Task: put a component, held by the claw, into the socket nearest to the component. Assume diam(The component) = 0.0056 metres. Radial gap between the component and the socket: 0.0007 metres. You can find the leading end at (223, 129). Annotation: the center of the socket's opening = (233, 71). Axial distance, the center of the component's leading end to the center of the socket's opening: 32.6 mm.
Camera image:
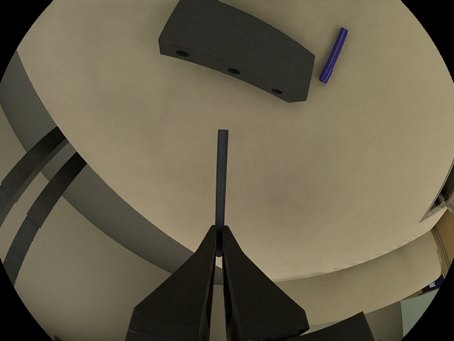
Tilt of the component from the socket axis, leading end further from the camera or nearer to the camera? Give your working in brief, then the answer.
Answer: If it were straight, the component would be seen about 87° from end-on
It's seen about 91° from end-on
Its back end leans 91 - 87 = 4° further from the camera, so its leading end points nearer to the camera
Final answer: nearer
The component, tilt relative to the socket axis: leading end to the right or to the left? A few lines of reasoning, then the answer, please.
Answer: Leading end at (223, 129)
50 mm back along its center line: (219, 215)
If it were straight, that would be at (199, 215)
The difference has a component of 20.5 px to the right
At about 1.69 px/mm, that's 20.5 / 1.69 = 12.1 mm
Its back end leans asin(12.1 / 50) = 14° that way, so its leading end points to the left
Final answer: left
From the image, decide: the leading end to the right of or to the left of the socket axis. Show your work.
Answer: Leading end at (223, 129), socket at (233, 71)
Gap along the axis ≈ 32.6 mm
Pushed straight in, it lands at (240, 73)
Its miss has a component of 7.3 px to the right
Scale that way ≈ 1.87 px/mm
Offset = 7.3 / 1.87 = 3.9 mm
Final answer: right
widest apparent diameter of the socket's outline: 13 px
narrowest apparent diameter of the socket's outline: 5 px
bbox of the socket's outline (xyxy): [227, 68, 240, 74]
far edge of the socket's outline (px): (233, 73)
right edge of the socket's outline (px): (240, 73)
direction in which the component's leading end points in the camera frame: [0.05, -0.96, -0.26]
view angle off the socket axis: 67°
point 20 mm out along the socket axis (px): (222, 104)
